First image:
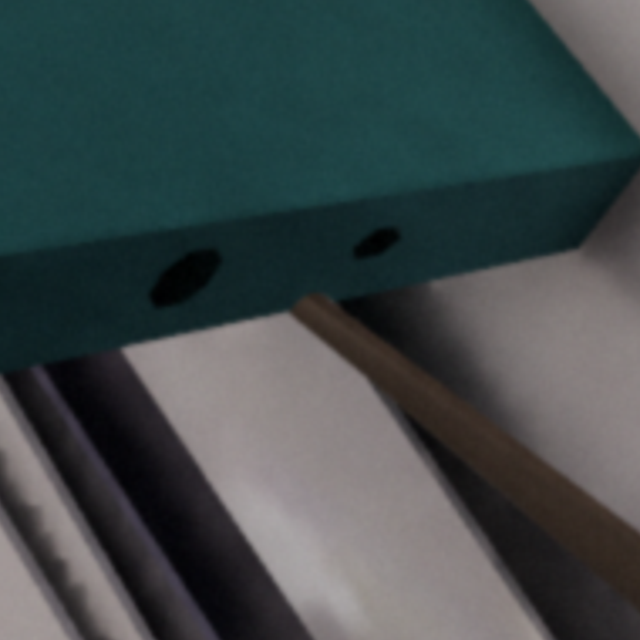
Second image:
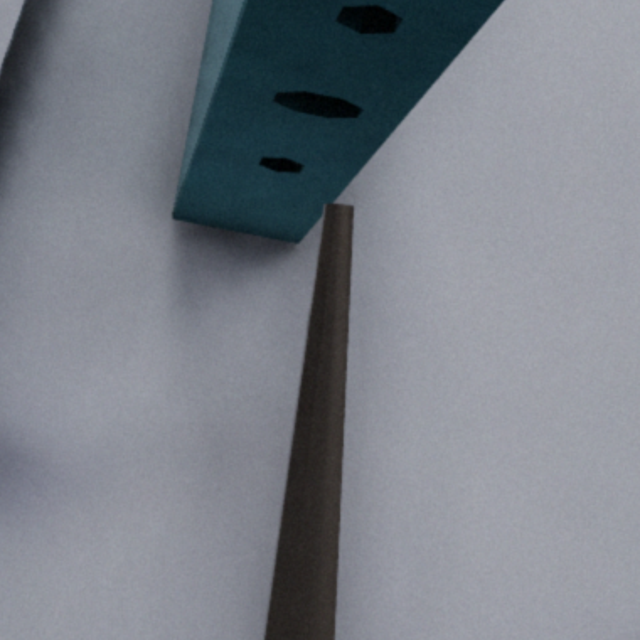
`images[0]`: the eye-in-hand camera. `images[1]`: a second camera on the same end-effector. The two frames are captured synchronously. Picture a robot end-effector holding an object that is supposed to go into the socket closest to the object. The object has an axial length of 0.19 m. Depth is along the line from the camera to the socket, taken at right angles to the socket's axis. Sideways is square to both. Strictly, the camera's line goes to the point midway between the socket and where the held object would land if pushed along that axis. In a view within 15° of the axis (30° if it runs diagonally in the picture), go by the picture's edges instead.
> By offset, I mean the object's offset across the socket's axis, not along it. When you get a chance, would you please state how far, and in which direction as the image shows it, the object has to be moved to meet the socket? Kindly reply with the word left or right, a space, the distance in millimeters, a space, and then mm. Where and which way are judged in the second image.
left 2.8 mm
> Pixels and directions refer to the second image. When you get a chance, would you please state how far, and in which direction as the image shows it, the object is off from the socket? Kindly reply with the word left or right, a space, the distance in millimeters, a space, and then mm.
right 2.8 mm
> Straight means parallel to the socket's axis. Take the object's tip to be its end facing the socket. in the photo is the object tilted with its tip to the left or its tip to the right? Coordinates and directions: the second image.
left
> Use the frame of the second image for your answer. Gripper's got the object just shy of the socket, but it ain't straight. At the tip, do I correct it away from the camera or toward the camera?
Away
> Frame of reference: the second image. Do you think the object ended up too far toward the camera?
No
